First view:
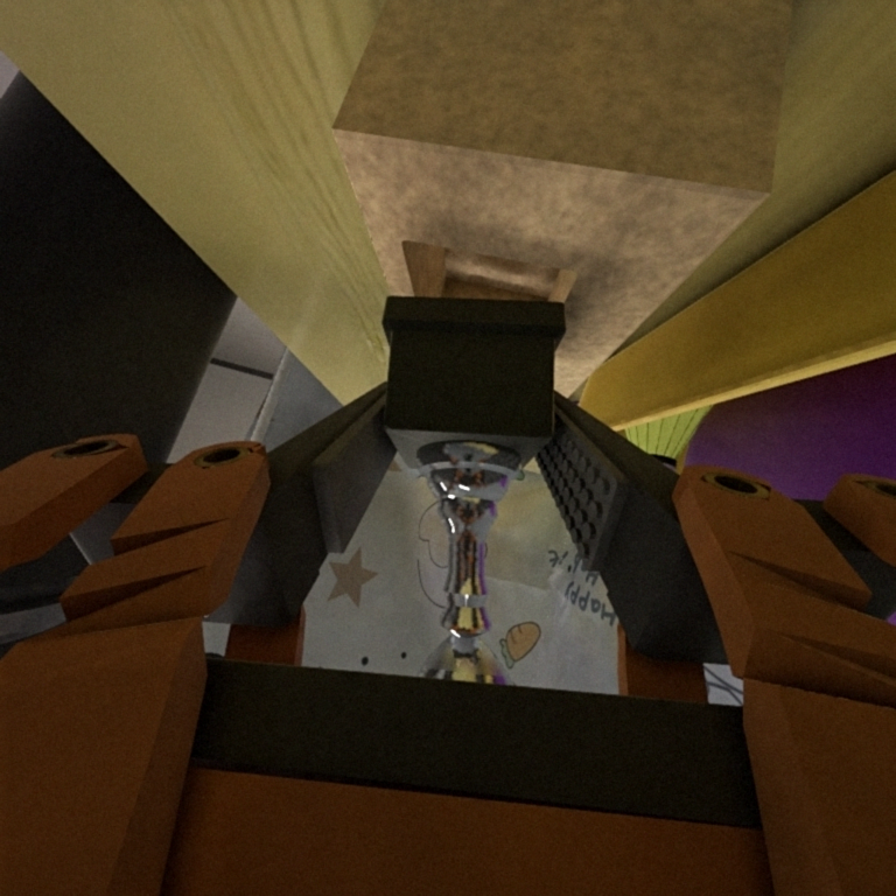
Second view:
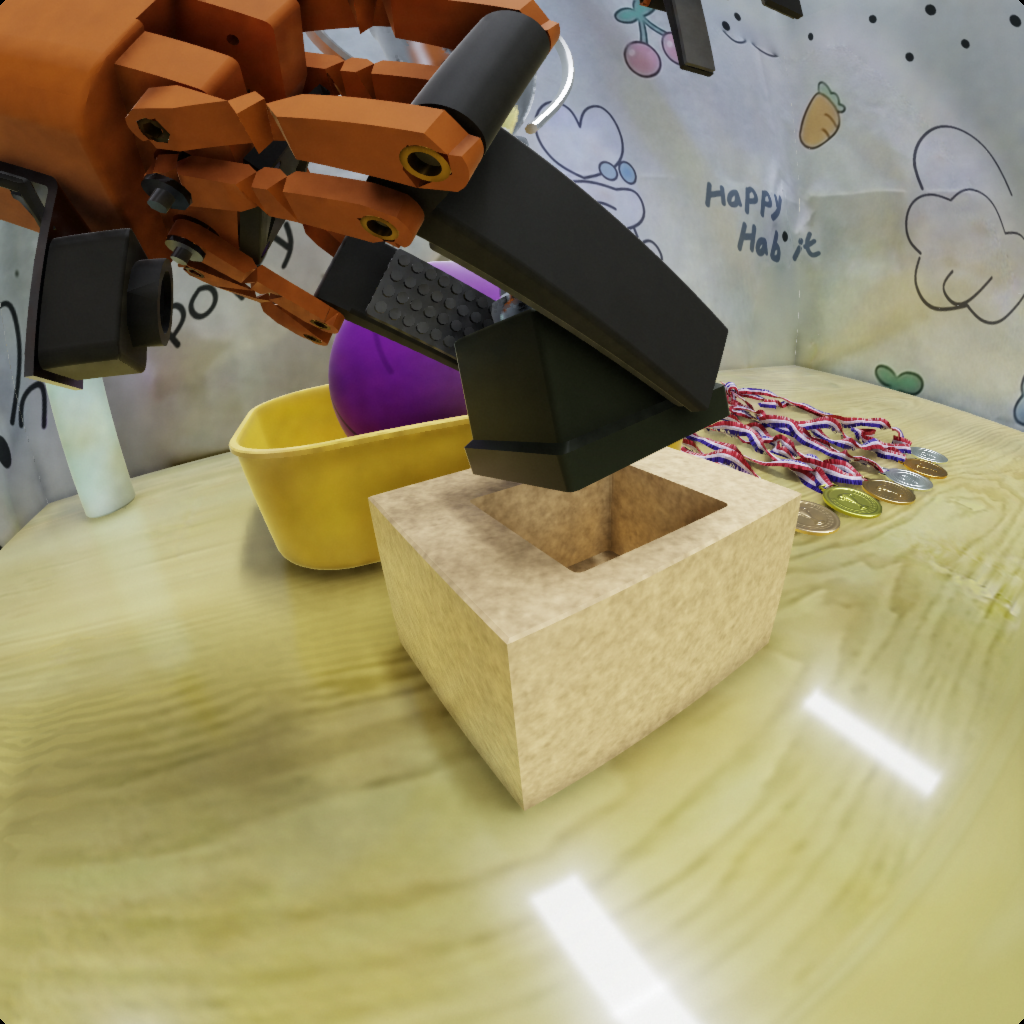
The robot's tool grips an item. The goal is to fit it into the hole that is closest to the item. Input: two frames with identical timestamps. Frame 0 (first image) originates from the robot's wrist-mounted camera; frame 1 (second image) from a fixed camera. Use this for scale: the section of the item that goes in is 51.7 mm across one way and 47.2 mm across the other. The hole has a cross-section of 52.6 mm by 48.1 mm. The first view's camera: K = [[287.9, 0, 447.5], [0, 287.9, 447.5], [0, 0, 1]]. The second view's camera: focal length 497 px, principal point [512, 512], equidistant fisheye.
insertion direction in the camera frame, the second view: [0.07, 0.90, 0.42]
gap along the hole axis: 16.2 mm
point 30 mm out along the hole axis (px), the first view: [459, 396]
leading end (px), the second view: [597, 443]
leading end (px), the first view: [469, 359]
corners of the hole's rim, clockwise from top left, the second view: [467, 500], [610, 458], [730, 504], [576, 574]

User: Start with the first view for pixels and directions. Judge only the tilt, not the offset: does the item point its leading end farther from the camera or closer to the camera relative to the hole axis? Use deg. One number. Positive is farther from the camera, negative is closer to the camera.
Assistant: 9

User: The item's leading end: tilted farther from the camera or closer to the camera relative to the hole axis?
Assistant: farther
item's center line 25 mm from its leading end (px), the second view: [571, 346]
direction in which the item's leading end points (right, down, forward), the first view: [0.07, -0.95, 0.31]

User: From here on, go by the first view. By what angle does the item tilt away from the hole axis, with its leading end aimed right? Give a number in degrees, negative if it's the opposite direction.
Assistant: -11

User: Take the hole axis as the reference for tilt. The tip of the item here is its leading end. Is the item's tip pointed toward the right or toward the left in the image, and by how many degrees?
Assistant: Toward the left, 11°

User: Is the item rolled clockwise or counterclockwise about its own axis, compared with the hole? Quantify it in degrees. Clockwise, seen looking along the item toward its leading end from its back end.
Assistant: clockwise, 1 degree

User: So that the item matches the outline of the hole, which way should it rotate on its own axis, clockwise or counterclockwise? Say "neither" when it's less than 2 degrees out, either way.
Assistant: neither
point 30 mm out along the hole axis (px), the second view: [597, 389]
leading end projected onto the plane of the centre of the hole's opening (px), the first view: [481, 317]
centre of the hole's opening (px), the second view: [598, 502]
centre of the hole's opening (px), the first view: [481, 317]
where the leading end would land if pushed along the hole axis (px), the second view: [598, 502]
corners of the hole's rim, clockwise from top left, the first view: [399, 238], [579, 272], [532, 366], [426, 343]

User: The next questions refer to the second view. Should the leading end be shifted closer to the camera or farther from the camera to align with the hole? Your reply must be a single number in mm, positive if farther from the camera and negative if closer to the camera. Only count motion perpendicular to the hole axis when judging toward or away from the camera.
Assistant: 0.1
